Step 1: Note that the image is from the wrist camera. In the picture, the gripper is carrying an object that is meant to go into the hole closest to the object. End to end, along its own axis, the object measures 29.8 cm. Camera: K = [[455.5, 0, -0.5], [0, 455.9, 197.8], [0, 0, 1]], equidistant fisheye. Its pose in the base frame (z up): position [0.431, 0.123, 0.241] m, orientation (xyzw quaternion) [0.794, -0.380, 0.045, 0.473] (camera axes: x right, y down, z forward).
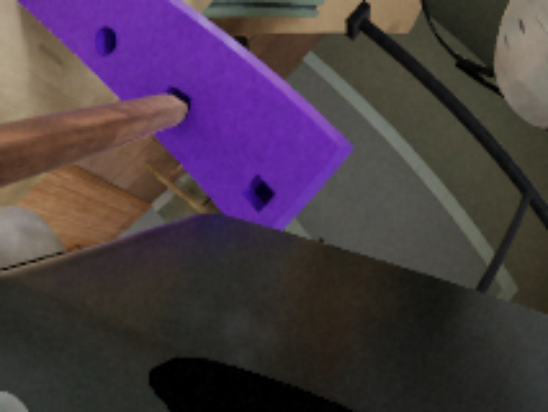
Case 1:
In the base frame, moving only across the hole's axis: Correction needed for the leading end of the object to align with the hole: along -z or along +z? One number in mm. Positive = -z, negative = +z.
1.6
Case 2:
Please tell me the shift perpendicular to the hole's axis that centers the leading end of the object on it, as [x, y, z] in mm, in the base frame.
[0.9, 0.5, -1.6]
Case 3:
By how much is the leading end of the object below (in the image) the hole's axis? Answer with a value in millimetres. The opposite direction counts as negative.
1.8
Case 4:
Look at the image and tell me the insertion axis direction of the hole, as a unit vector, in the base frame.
[0.49, -0.87, 0.00]
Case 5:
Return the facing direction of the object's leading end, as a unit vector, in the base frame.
[0.39, -0.87, -0.30]
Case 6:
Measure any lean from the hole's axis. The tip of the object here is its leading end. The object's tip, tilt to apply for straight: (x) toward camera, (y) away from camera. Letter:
x
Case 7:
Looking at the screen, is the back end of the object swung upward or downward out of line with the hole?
downward
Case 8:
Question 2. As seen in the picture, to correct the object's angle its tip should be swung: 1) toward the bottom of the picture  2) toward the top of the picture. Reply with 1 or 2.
1
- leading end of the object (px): x=173, y=109
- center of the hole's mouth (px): x=174, y=105
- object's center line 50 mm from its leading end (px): x=131, y=118
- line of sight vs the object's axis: 19 degrees
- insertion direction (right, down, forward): [0.84, -0.09, 0.54]
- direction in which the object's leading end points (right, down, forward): [0.64, -0.24, 0.73]
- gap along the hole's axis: 2.0 mm
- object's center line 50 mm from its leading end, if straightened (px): x=99, y=103
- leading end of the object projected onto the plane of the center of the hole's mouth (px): x=175, y=109
